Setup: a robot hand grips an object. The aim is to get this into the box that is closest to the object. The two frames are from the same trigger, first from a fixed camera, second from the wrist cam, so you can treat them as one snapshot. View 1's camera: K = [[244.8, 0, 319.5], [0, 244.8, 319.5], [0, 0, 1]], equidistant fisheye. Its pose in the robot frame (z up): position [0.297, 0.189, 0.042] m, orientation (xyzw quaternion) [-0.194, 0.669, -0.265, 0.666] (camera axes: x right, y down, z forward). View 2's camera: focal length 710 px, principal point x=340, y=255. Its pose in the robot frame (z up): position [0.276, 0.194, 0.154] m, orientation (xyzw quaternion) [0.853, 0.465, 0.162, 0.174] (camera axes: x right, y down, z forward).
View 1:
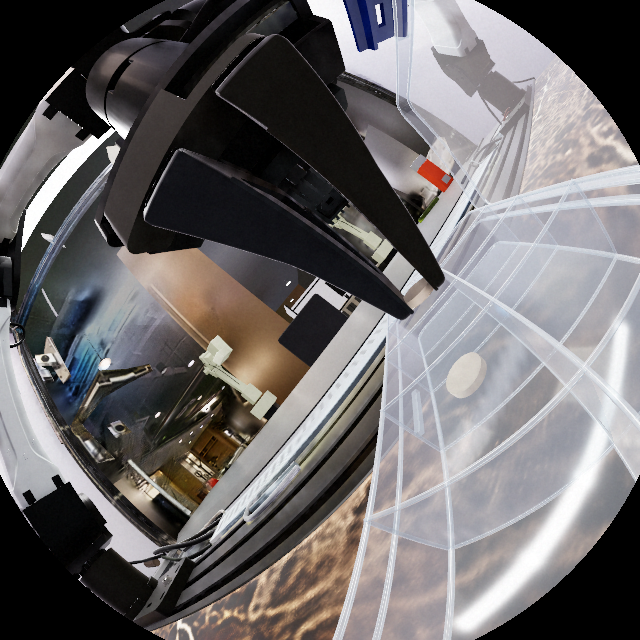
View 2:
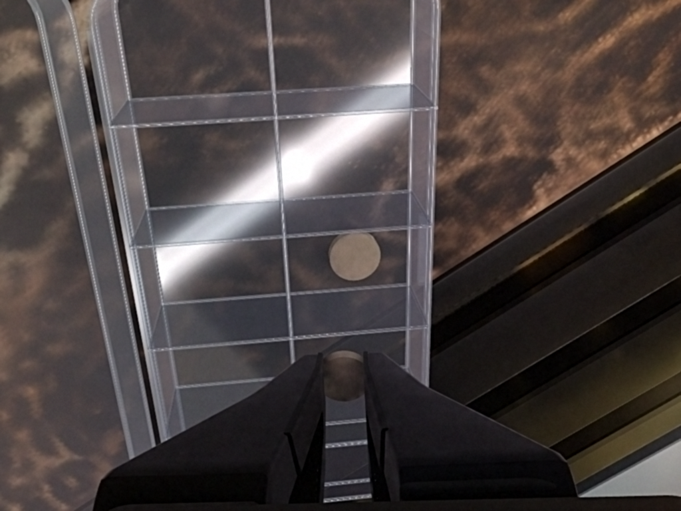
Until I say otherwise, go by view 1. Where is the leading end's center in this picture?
x=423, y=298
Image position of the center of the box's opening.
x=416, y=308
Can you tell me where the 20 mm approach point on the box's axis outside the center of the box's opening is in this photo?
x=368, y=269
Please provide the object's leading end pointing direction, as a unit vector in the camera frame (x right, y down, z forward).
[0.73, 0.68, 0.03]
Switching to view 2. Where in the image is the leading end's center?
x=343, y=369
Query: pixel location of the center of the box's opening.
x=361, y=377
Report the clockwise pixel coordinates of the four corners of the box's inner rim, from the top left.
x=293, y=339, x=427, y=327, x=424, y=412, x=299, y=425
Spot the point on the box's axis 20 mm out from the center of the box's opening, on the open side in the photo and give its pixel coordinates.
x=375, y=436
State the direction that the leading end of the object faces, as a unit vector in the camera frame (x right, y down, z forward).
[-0.01, -0.44, 0.90]
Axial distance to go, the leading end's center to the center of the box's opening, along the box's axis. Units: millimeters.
1 mm
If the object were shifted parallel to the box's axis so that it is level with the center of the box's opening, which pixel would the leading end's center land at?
x=343, y=366
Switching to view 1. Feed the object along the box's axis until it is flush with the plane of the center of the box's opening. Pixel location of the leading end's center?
x=426, y=301
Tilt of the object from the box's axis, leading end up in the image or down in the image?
down
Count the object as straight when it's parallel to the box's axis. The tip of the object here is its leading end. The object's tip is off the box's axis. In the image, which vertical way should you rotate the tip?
Up
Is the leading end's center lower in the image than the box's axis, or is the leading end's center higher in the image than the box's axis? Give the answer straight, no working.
higher
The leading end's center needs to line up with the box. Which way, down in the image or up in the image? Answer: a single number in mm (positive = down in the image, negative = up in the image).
+4
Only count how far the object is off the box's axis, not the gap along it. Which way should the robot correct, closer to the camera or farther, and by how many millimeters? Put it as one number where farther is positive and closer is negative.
+4 mm
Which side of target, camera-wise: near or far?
Near.
